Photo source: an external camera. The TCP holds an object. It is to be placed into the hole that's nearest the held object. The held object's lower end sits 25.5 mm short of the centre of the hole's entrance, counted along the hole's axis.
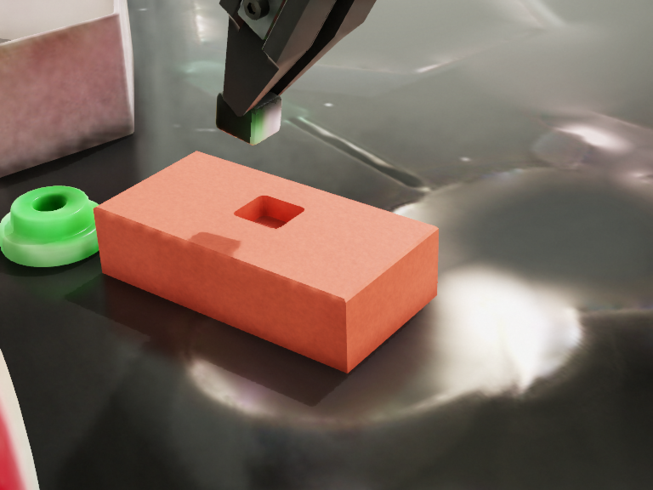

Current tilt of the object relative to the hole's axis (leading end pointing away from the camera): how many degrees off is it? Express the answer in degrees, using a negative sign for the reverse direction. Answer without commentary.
7
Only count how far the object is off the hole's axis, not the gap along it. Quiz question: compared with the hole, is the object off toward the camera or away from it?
Toward it
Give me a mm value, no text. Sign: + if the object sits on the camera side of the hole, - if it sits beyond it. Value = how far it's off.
1.2
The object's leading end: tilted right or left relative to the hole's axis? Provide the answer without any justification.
Left
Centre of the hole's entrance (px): x=269, y=211
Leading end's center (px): x=247, y=130
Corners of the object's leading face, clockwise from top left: x=213, y=128, x=241, y=112, x=282, y=131, x=253, y=148
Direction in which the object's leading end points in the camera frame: [-0.09, 0.79, 0.60]
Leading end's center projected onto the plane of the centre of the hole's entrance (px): x=253, y=214
